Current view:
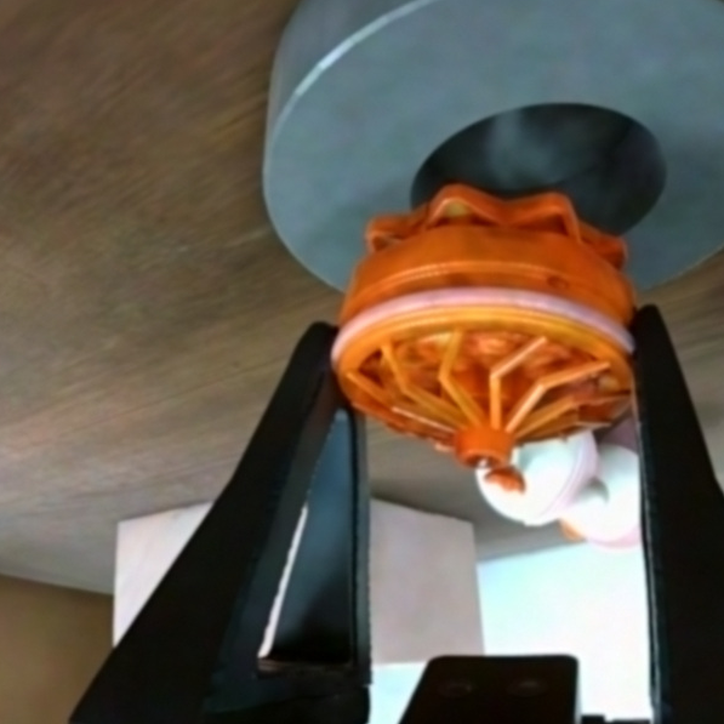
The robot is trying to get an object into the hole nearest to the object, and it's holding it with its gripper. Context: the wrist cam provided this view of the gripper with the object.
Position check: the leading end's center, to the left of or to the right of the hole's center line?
left
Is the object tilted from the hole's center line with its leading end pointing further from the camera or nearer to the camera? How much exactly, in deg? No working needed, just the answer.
further, 4°
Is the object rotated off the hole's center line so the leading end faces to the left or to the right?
right
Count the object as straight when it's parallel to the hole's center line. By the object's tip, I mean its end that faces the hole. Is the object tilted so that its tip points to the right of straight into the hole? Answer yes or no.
yes
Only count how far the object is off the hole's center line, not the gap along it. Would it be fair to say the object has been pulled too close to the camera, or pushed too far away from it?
pulled
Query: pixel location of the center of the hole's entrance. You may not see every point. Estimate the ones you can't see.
[540, 194]
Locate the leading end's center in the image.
[491, 270]
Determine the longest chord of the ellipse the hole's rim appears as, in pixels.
259 px
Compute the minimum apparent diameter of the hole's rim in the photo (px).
157 px
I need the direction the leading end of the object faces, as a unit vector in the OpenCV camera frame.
[0.07, -0.85, 0.51]
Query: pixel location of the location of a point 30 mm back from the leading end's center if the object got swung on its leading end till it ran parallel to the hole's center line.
[513, 427]
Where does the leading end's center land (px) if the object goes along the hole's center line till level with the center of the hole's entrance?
[479, 185]
